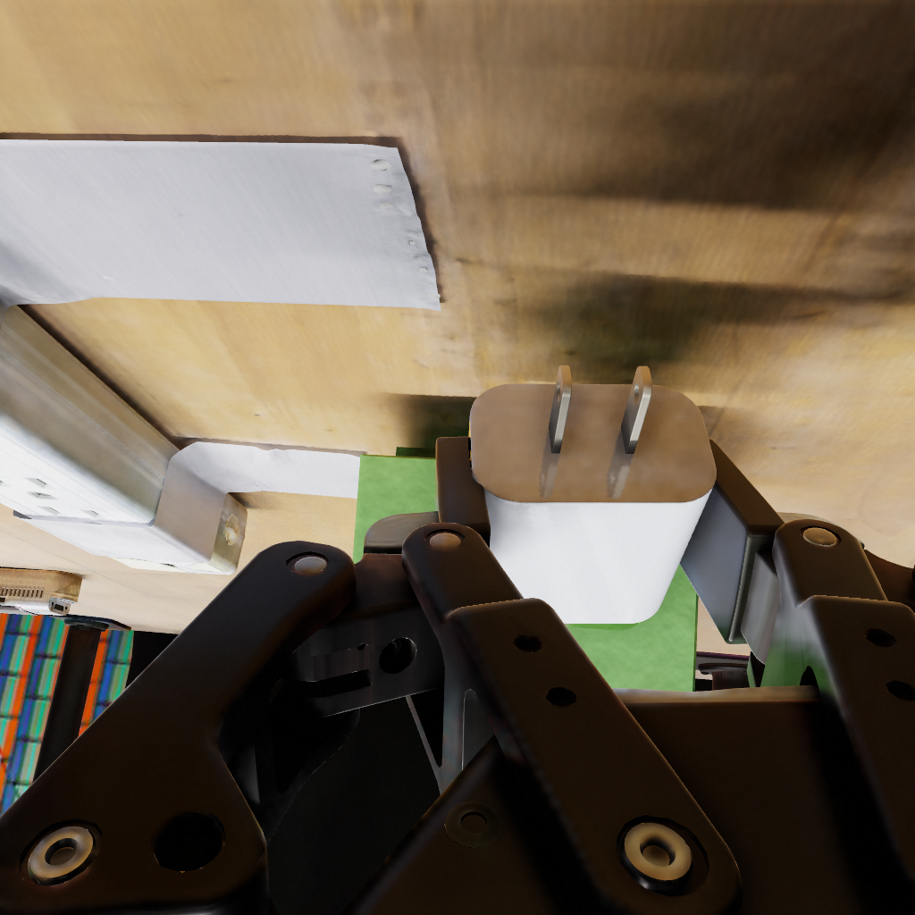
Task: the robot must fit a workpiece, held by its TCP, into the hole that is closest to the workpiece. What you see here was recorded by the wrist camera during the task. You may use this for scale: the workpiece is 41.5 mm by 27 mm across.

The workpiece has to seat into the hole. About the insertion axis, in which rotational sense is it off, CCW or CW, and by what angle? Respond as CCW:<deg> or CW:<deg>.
CCW:6

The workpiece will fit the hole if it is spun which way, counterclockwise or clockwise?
clockwise

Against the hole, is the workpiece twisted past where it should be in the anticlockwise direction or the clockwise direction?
anticlockwise

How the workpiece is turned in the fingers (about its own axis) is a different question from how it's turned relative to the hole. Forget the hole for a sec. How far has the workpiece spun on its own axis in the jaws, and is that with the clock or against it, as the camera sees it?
2 degrees with the clock

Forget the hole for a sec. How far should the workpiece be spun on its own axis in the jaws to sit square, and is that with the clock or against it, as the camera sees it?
2 degrees against the clock

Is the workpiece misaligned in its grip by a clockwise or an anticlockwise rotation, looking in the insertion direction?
Clockwise

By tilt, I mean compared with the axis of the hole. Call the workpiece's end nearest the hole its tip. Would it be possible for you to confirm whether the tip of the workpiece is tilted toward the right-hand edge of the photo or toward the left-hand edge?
It is tilted toward the left-hand edge.

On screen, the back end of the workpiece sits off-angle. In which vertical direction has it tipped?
Up
